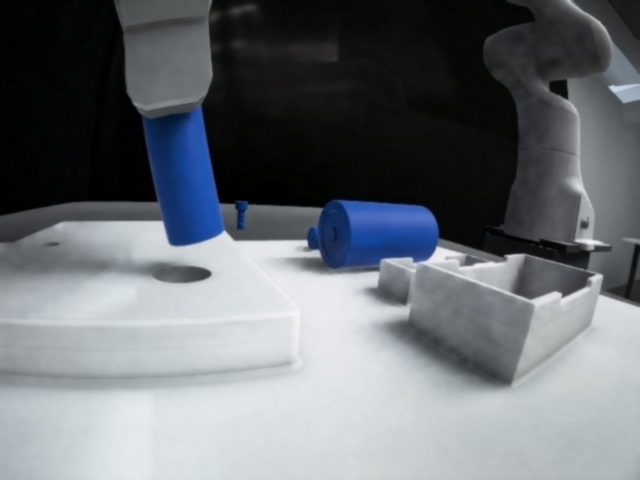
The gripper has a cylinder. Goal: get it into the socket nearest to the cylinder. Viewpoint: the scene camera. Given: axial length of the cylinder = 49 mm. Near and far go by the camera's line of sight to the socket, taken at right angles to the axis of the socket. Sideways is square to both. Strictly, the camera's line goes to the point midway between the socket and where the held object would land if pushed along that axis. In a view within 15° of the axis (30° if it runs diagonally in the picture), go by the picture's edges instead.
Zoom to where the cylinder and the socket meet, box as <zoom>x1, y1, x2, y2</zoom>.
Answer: <zoom>10, 70, 300, 360</zoom>
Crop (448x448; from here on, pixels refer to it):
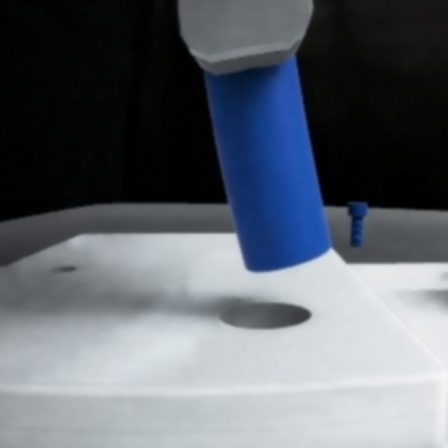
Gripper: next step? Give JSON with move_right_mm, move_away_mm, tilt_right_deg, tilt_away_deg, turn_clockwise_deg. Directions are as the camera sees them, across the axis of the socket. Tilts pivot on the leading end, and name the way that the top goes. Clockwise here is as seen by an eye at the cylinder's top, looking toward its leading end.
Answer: {"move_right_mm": -4.5, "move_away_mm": -0.2, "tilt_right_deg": 15, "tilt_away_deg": 1, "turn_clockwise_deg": 0}
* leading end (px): (289, 258)
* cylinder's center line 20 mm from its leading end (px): (263, 146)
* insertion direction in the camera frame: [-0.07, 0.98, 0.17]
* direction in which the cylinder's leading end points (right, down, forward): [0.16, 0.95, 0.28]
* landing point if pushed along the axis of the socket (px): (289, 313)
